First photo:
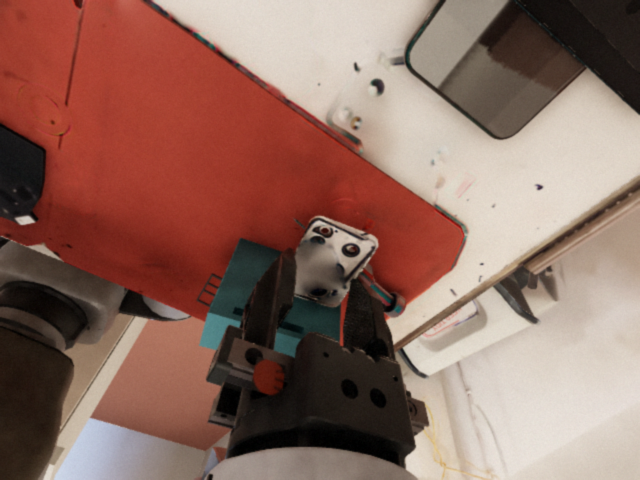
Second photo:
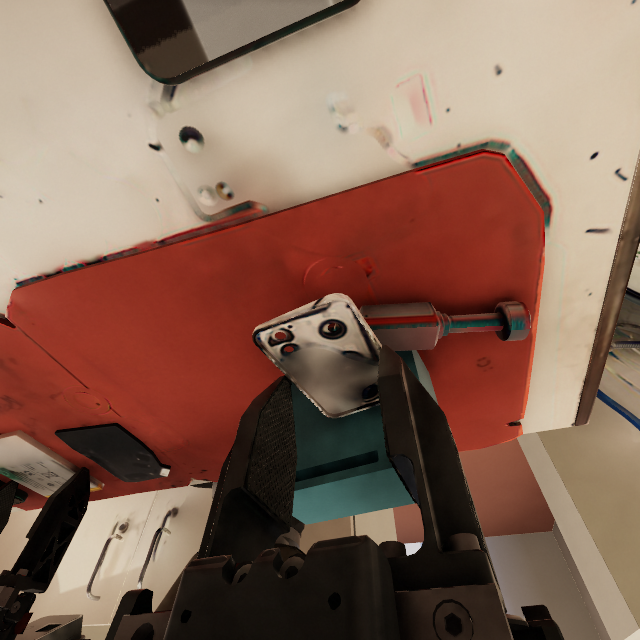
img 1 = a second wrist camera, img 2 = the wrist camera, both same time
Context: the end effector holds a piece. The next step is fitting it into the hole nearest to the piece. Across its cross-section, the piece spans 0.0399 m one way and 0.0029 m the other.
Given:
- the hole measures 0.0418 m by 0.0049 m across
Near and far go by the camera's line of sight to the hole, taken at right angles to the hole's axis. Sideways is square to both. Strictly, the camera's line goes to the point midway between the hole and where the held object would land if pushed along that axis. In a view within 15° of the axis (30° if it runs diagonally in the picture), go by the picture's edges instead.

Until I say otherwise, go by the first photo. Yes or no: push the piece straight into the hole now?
No. Move the piece 14.3 mm left and 26.6 mm to the near side. Then slide it straight in.
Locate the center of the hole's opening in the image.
(269,320)
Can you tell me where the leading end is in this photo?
(307,298)
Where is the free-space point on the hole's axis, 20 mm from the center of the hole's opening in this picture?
(279,299)
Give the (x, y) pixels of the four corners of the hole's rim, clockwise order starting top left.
(234,306), (304,327), (303,334), (232,313)
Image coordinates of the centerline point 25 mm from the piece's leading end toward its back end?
(322,273)
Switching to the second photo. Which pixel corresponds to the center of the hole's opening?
(332,467)
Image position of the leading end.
(369,406)
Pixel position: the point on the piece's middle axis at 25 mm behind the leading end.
(343,374)
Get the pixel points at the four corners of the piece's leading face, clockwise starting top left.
(333,414), (406,390), (408,396), (334,420)
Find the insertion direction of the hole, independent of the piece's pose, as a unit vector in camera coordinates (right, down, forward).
[0.50, 0.67, 0.55]
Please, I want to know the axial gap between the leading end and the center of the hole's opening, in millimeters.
1.7
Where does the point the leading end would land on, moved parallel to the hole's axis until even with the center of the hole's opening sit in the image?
(370,408)
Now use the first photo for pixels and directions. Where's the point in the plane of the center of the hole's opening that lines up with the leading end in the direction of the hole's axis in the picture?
(306,300)
